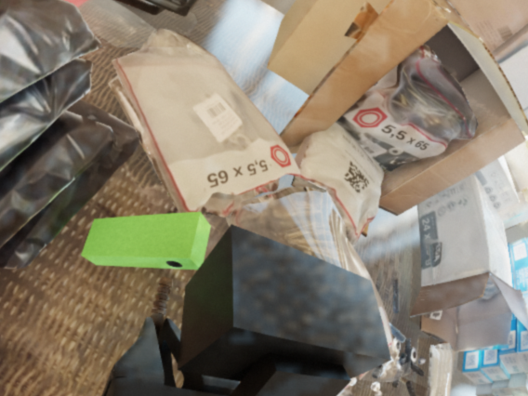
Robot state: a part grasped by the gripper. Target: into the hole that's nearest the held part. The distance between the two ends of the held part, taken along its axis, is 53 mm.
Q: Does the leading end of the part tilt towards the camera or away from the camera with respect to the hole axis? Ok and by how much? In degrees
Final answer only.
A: towards, 5 degrees
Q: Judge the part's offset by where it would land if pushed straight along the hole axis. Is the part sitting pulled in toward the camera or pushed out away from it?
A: Pulled in toward the camera, 10 mm.
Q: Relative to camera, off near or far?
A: Near
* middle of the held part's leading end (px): [167, 277]
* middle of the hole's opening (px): [174, 264]
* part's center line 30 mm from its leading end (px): [155, 323]
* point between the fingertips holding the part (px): [155, 324]
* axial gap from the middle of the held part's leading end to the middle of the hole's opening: 14 mm
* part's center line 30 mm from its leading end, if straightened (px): [155, 322]
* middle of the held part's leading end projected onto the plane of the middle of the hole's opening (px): [171, 258]
